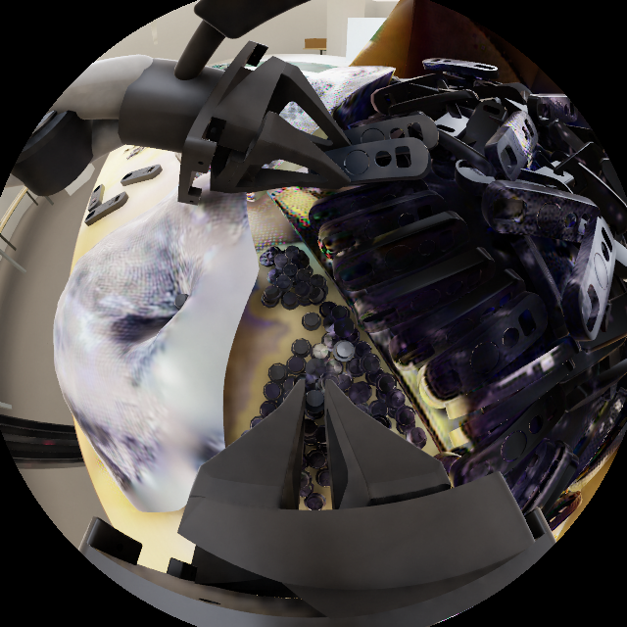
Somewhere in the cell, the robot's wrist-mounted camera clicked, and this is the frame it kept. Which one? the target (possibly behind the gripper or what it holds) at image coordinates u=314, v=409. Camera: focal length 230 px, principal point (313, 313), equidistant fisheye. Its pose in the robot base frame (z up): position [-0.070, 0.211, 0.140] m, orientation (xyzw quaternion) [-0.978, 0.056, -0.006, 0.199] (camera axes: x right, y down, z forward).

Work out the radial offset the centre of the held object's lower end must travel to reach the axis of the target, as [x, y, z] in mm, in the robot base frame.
[-0.6, -4.1, 0.0]
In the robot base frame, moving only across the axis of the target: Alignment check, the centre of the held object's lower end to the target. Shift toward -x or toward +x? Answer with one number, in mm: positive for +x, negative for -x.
-1
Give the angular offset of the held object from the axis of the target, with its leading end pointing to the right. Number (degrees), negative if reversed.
-3
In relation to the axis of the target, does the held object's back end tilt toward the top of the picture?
yes
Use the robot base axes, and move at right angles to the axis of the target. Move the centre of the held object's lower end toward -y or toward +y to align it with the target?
-y
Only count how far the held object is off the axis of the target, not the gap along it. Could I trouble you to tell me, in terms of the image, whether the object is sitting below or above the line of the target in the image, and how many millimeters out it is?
Above, 4 mm
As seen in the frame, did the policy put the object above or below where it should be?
Above
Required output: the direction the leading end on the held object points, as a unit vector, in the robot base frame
[-0.08, -0.35, -0.93]
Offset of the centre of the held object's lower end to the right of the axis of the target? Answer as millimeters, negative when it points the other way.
0
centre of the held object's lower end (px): (314, 401)
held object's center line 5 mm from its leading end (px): (315, 398)
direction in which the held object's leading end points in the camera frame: [-0.03, 0.70, 0.72]
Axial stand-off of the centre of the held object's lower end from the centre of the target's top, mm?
Can't tell exactly from nearly end-on: roughly 5 to 19 mm. A side view would help.
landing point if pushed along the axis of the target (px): (314, 402)
